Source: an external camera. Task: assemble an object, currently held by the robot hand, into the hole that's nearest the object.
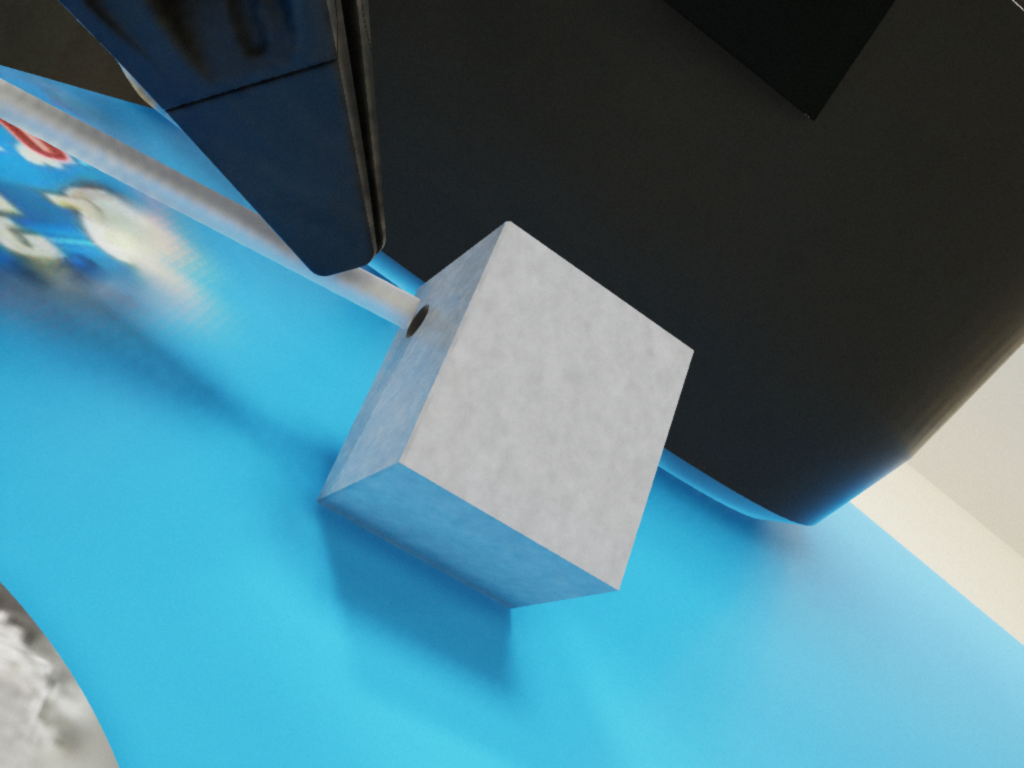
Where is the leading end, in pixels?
(413, 314)

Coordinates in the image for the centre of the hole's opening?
(417, 321)

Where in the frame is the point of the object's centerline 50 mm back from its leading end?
(154, 178)

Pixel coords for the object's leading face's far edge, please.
(413, 314)

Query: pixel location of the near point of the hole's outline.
(421, 323)

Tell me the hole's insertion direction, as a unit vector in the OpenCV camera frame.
[0.79, 0.51, 0.33]

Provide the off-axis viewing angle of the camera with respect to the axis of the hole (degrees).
76.7°

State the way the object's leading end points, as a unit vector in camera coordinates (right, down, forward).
[0.88, 0.46, 0.11]

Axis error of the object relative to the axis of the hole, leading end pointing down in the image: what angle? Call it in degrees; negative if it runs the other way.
-5.0

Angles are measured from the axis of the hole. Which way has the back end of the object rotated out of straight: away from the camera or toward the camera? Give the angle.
Away from the camera, 13.0°

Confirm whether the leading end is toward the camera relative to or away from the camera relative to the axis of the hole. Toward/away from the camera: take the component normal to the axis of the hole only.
away

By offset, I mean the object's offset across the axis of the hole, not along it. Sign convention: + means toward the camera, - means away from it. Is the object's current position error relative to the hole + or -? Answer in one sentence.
The error is -.

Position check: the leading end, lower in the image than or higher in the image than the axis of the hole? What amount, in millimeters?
higher, 0.6 mm
